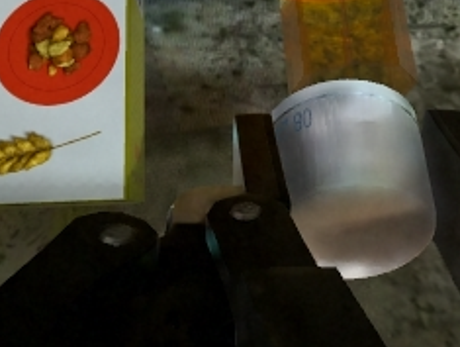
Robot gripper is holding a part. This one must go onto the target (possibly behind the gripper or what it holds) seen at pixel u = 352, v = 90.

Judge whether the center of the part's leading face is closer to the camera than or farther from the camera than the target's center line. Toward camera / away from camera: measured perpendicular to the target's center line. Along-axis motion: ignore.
Farther
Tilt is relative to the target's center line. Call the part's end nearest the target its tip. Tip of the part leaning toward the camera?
No
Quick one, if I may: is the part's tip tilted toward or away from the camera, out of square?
Away
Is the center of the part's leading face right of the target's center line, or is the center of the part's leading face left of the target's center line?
Left
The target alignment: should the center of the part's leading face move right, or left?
Right
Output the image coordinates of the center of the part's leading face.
(339, 133)
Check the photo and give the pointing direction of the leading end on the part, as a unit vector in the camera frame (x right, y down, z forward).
[0.02, -0.65, 0.76]
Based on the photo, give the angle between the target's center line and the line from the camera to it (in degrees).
65.6
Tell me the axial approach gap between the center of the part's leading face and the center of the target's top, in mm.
7
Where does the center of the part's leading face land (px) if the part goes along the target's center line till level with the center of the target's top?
(334, 99)
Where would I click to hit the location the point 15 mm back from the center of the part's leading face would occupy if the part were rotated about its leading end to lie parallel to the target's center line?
(350, 206)
